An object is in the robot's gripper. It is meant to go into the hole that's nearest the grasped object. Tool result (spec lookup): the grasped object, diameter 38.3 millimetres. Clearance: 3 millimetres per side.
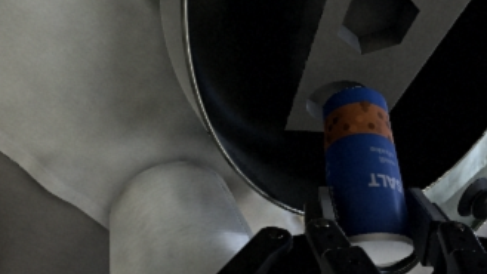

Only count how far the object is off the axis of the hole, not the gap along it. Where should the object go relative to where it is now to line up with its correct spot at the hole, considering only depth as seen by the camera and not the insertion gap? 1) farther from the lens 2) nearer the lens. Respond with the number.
1
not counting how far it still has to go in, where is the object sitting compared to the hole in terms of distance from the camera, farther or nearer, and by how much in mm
nearer, 18.4 mm
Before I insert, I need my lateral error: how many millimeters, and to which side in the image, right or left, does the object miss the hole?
9.2 mm, right
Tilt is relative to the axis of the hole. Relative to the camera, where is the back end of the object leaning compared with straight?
Toward the camera
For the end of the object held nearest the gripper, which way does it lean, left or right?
left
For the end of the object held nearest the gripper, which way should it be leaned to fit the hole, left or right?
right
